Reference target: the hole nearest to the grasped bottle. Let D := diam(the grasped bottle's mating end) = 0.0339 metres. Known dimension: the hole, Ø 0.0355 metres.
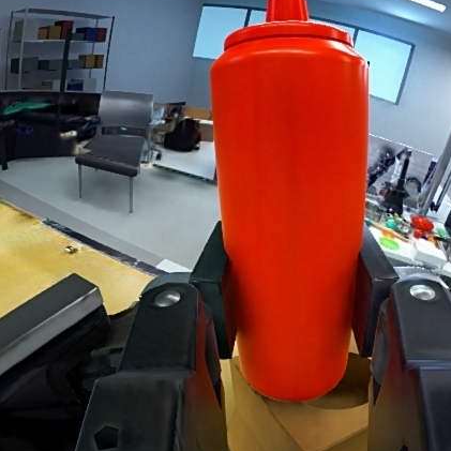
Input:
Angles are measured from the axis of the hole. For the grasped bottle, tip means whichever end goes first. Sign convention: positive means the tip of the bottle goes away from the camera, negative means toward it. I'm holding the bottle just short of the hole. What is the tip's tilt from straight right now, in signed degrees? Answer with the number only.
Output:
12

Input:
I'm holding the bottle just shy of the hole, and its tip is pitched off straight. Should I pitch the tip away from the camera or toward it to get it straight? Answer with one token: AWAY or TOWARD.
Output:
TOWARD

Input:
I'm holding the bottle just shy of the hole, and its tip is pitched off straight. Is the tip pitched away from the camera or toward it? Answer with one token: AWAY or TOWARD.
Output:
AWAY

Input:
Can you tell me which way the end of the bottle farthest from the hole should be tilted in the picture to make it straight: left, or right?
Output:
Left

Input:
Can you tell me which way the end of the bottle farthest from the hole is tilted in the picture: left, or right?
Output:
Right

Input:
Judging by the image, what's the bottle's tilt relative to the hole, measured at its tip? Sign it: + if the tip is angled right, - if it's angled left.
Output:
-2°

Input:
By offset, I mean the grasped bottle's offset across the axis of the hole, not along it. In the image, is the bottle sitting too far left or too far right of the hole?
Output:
Left

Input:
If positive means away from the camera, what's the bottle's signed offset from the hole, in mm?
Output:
-5.2 mm

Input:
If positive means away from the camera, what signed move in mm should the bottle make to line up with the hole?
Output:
+5.2 mm
